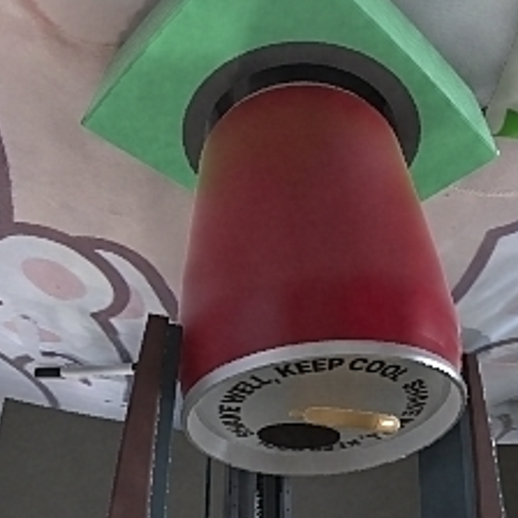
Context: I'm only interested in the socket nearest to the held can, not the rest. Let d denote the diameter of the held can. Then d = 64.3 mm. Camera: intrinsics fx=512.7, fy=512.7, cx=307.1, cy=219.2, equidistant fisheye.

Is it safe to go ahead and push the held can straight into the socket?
No. Tilt the held can's rear end 3 deg left and 8 deg away from the camera, pivoting on its leading end. Shift the held can 0.06 cm right. Then push it straight in.
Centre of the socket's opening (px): [301, 144]
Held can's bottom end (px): [300, 167]
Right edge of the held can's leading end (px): [394, 163]
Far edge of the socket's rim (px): [303, 208]
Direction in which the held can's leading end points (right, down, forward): [-0.07, -0.67, 0.74]
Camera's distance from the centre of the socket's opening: 17.4 cm
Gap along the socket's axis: 1.15 cm
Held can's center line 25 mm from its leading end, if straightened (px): [302, 228]
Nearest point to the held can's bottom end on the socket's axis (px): [302, 168]
